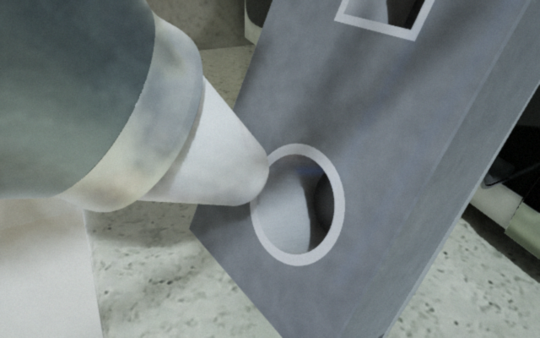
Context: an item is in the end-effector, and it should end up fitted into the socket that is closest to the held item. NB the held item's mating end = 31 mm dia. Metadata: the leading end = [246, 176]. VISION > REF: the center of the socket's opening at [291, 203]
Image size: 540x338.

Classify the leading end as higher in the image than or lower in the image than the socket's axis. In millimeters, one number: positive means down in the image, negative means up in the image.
-8

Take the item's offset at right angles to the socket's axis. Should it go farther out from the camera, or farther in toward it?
Farther out from the camera, 4 mm.

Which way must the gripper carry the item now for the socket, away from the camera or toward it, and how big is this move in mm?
Away from the camera, 4 mm.

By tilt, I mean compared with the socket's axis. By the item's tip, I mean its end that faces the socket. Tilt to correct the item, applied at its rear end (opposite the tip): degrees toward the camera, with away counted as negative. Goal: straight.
-9°

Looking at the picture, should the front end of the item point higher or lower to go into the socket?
higher

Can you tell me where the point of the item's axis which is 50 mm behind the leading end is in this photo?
[64, 83]

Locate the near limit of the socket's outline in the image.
[334, 205]

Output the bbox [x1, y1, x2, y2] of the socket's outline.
[256, 154, 334, 254]

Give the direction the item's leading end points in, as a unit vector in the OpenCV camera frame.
[0.53, 0.31, 0.79]

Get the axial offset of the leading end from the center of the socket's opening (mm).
24 mm

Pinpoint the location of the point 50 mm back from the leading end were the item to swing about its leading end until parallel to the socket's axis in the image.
[30, 163]

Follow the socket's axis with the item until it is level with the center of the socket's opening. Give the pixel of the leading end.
[301, 179]

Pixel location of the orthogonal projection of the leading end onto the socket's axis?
[236, 205]
